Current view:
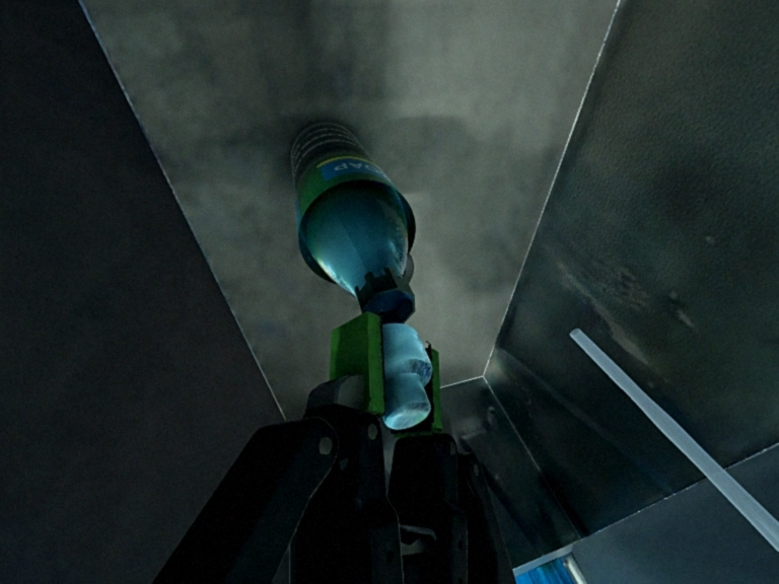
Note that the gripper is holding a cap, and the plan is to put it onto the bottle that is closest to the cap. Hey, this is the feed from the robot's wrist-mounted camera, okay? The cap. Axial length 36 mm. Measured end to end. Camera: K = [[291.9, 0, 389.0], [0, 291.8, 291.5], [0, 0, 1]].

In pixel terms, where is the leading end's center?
(384, 347)
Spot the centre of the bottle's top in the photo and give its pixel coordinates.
(389, 310)
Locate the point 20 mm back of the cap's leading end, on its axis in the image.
(396, 383)
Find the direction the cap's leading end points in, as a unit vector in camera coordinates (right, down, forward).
[-0.29, -0.62, 0.73]
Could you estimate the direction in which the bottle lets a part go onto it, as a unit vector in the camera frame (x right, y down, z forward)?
[-0.28, -0.62, 0.73]
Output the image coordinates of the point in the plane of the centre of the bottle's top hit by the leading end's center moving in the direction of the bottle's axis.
(376, 324)
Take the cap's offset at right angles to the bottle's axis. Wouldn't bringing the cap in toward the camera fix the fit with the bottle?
Yes
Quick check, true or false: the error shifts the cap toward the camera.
False
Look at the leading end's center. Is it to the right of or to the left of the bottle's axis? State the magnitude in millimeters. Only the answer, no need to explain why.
8.9 mm left
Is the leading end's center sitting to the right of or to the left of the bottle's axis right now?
left
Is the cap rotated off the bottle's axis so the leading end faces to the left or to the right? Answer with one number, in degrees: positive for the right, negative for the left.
-1
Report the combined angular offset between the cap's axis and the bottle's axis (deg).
1
